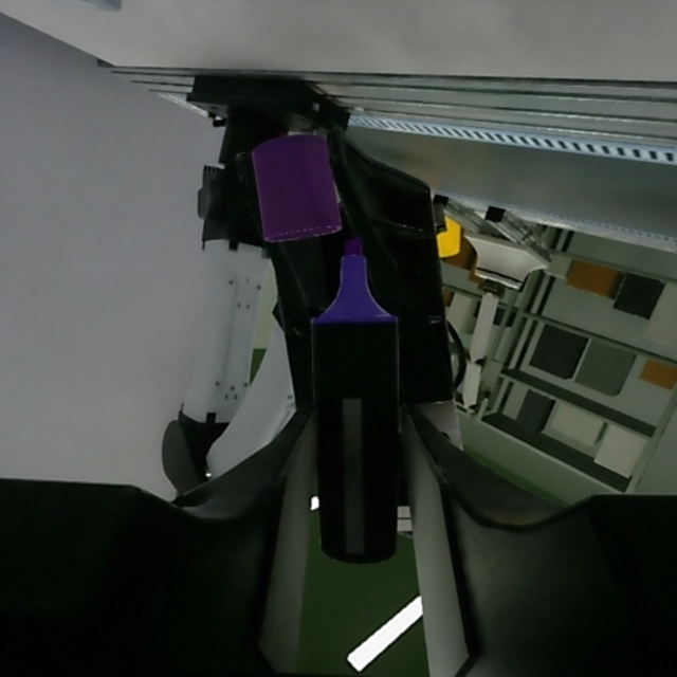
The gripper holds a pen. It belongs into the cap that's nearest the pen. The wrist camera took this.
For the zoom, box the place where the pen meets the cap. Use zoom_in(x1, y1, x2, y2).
zoom_in(220, 70, 510, 360)
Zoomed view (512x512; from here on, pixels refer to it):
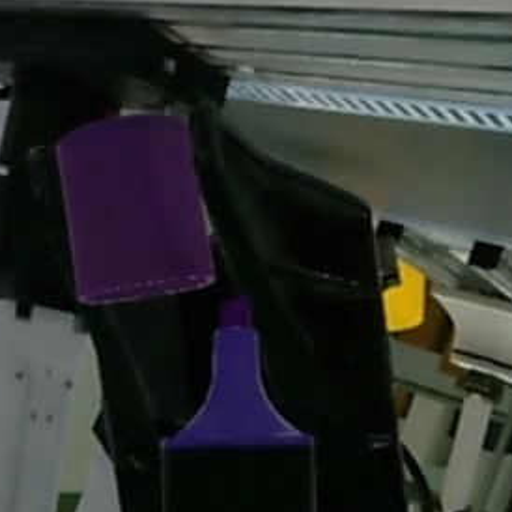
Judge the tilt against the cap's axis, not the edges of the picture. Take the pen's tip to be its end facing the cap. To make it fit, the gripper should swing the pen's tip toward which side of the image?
Left
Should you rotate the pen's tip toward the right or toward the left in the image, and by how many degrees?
Toward the left, 7°
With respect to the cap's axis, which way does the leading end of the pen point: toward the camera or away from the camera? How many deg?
away, 5°
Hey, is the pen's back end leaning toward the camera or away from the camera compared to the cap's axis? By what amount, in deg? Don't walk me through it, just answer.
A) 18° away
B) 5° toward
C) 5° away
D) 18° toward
B
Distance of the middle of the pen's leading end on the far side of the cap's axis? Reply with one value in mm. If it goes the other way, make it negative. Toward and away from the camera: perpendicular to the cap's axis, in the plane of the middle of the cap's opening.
-11.7
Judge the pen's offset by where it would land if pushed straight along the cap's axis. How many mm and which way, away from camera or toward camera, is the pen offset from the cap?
11.7 mm toward the camera.
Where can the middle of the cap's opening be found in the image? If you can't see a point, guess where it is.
[146, 290]
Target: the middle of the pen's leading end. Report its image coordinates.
[235, 295]
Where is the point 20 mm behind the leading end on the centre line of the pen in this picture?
[237, 405]
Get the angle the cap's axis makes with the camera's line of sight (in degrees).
81°
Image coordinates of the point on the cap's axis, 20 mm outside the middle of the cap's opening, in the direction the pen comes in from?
[162, 392]
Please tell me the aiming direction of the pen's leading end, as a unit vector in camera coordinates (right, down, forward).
[-0.02, -1.00, 0.02]
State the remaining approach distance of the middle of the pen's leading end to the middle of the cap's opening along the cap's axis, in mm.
5.2 mm
